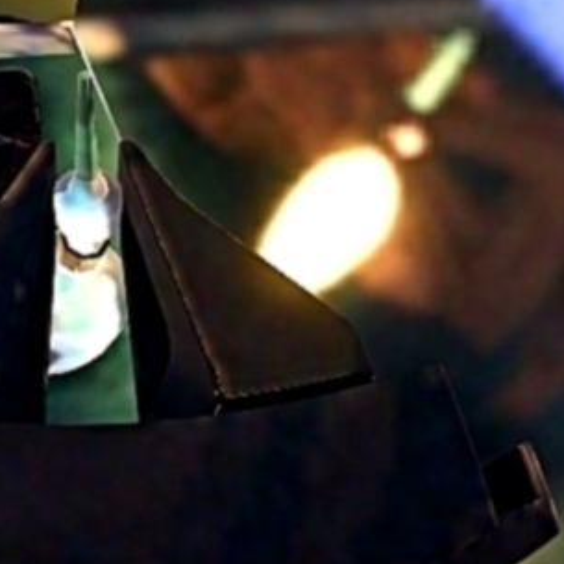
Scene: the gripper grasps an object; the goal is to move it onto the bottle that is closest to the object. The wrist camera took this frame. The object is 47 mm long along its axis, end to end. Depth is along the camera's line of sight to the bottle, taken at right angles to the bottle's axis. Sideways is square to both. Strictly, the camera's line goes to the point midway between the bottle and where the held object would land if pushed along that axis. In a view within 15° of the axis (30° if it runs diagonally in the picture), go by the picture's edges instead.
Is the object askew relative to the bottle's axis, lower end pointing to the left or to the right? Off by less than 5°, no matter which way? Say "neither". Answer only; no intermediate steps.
right
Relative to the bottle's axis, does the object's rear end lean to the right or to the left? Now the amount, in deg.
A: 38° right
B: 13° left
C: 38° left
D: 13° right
B
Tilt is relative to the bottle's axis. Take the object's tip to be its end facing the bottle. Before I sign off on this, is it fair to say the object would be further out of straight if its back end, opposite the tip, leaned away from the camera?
No
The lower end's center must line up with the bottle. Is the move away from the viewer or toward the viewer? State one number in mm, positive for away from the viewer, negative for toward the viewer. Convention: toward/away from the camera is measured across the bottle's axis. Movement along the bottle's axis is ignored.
-4.6
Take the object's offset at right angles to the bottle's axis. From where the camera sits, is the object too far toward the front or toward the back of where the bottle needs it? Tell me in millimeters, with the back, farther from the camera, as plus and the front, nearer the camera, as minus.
+4.6 mm
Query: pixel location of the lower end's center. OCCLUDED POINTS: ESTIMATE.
(88, 215)
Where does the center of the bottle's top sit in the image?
(85, 237)
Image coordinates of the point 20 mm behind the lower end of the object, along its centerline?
(87, 167)
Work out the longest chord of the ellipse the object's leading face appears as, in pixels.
68 px
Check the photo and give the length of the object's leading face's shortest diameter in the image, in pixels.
57 px
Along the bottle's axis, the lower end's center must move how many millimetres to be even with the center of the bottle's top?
2.3 mm
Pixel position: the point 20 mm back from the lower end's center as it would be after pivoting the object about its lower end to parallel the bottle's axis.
(111, 168)
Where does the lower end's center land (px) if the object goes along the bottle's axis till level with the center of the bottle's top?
(86, 220)
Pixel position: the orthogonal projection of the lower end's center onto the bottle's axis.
(87, 232)
